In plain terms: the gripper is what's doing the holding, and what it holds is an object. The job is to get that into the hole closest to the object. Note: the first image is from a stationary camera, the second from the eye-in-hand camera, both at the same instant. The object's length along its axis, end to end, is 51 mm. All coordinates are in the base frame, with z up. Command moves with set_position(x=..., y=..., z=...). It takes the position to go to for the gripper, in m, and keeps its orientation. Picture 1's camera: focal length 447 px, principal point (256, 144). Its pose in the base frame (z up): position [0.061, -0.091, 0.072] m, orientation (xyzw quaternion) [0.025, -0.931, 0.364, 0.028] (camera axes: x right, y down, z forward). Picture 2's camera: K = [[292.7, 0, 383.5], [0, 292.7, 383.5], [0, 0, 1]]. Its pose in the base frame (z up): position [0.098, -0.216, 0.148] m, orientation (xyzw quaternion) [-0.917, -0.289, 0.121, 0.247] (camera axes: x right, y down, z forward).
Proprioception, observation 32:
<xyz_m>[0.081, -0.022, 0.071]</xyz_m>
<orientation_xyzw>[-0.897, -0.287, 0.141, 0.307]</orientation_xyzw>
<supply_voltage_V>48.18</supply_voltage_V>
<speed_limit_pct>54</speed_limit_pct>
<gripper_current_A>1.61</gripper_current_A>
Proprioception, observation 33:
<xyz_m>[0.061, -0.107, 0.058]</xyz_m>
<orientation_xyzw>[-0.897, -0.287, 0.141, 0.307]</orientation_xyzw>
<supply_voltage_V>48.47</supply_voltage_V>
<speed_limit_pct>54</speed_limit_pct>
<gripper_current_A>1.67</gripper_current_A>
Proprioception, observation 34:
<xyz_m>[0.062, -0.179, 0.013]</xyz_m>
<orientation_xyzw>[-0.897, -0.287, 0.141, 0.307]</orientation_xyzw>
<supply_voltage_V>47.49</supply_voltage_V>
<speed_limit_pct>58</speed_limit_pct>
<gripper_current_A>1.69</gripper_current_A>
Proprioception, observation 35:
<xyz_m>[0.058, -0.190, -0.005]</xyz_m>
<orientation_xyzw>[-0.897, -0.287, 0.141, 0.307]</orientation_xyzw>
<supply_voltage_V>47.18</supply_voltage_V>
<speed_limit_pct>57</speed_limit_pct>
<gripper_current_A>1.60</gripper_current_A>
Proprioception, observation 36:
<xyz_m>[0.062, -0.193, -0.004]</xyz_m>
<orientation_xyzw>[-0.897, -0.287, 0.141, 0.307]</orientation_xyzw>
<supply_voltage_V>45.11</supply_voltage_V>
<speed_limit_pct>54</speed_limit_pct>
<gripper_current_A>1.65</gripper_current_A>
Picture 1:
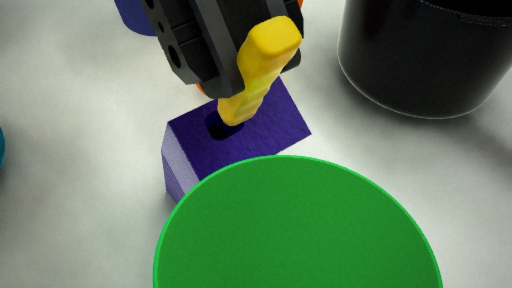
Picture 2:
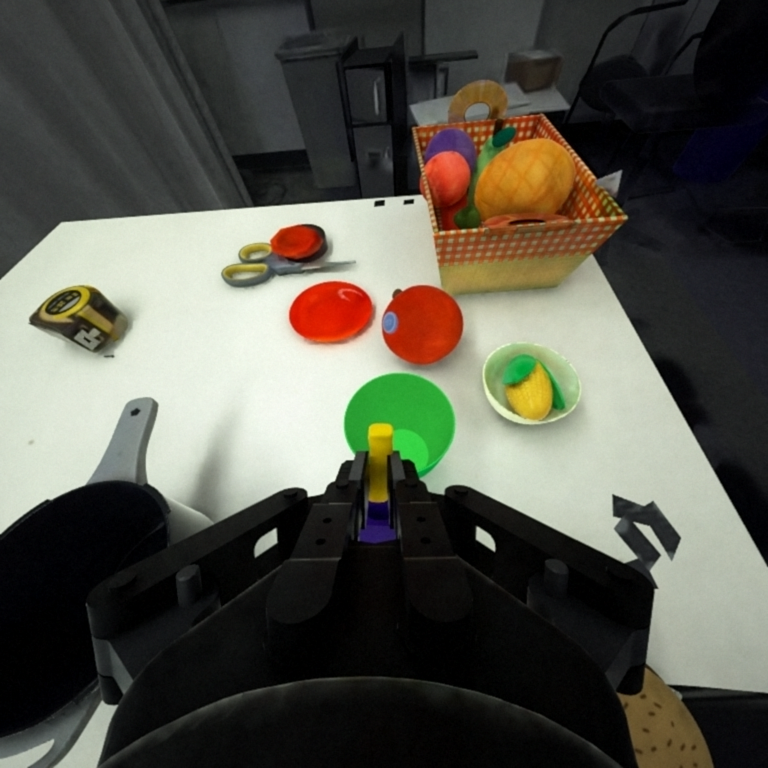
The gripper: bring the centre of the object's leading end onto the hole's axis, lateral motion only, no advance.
set_position(x=0.063, y=-0.192, z=-0.004)
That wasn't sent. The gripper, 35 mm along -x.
set_position(x=0.027, y=-0.193, z=-0.004)
